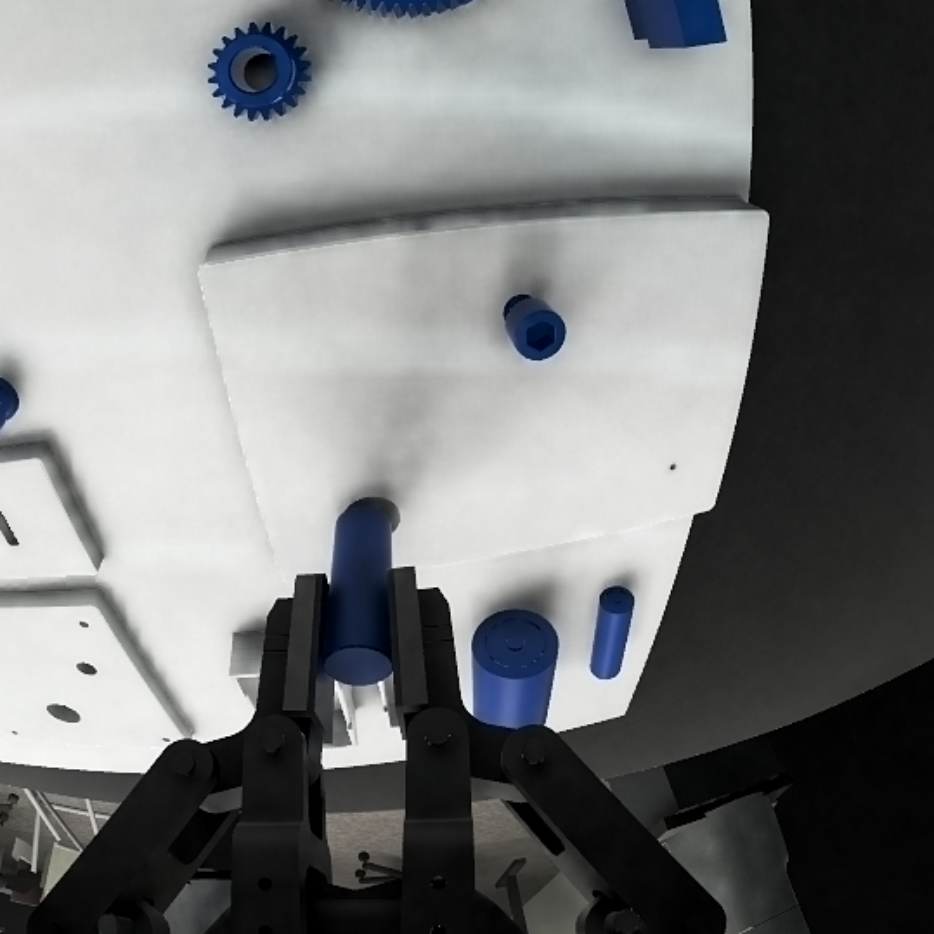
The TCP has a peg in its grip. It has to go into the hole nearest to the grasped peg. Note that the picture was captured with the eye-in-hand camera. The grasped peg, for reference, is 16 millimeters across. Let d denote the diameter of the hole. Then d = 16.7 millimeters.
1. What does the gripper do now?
Tilt the peg's rear end 5° to the right, pivoting on its leading end. Move the peg 2.6 mm to the right and 0.9 mm away from the viewer. Then guide it straight in.
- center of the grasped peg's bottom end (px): (363, 527)
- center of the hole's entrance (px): (371, 519)
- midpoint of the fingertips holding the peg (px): (360, 613)
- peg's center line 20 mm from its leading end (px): (361, 577)
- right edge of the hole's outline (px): (400, 516)
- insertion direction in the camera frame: [-0.07, -0.50, 0.86]
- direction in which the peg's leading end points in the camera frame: [0.02, -0.48, 0.87]
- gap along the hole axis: 3.9 mm
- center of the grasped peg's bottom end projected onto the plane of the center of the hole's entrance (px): (362, 518)
